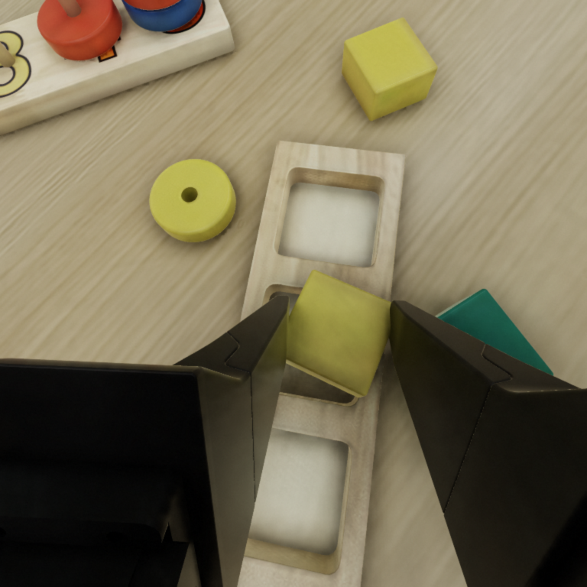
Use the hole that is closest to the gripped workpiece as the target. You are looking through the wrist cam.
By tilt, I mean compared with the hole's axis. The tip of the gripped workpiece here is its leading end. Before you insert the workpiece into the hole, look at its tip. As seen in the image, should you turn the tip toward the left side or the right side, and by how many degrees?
The right side, 3 degrees

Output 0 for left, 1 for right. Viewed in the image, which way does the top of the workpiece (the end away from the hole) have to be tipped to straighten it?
0

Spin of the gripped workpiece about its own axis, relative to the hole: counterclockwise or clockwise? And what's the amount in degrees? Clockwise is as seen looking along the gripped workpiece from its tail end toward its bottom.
15° clockwise

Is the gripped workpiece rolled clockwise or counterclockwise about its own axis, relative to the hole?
clockwise

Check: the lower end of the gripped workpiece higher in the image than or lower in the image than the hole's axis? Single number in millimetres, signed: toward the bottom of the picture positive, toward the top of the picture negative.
-1.7

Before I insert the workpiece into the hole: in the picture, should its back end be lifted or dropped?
Dropped

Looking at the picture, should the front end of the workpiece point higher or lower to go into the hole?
higher

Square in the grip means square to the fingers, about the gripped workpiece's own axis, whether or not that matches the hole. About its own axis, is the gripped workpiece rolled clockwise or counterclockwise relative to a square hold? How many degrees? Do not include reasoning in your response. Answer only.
23° clockwise

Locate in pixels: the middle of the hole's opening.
[309, 342]

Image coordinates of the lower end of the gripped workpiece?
[334, 335]

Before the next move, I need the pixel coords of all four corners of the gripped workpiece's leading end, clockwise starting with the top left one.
[311, 279], [392, 315], [360, 399], [272, 357]

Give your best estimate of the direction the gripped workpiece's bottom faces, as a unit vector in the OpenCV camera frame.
[0.00, 0.34, 0.94]

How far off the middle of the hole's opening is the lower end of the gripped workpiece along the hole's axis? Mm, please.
Unclear from nearly end-on: roughly 2 to 16 mm. A look from the side would help.

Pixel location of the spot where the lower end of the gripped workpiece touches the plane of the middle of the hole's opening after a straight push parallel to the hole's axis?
[333, 337]
